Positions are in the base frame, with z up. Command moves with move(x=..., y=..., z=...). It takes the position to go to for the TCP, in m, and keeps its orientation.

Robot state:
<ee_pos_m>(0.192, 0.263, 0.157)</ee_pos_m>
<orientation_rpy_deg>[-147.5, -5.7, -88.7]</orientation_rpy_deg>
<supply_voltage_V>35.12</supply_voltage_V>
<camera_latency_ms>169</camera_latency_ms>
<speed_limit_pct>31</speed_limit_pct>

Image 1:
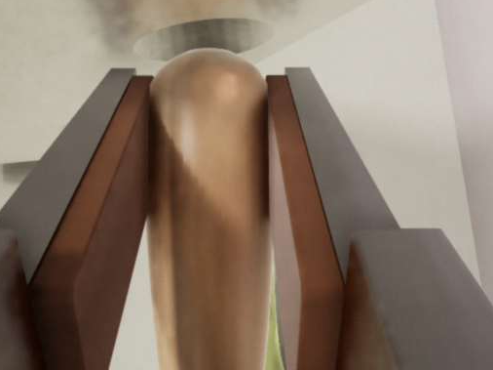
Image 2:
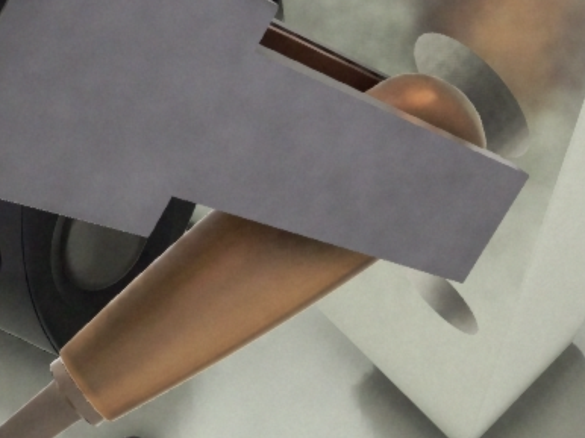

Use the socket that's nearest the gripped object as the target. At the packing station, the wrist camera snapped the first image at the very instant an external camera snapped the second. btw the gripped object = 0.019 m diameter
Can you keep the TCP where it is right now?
move(x=0.192, y=0.263, z=0.157)
